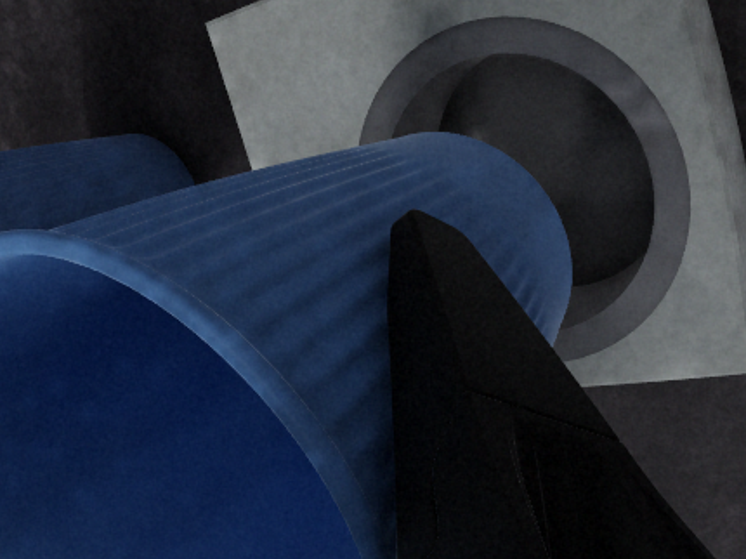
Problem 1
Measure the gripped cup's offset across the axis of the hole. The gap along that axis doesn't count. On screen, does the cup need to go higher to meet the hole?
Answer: Yes
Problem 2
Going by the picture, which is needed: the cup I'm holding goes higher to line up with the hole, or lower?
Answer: higher
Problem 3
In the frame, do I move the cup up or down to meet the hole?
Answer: up
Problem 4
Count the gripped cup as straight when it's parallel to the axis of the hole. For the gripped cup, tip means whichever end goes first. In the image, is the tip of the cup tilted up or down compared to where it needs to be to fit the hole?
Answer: up
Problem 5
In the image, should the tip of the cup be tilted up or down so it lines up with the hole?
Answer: down
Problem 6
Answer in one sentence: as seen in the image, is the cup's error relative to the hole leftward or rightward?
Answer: Its error is leftward.
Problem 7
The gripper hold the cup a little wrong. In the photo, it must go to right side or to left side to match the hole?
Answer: Right side
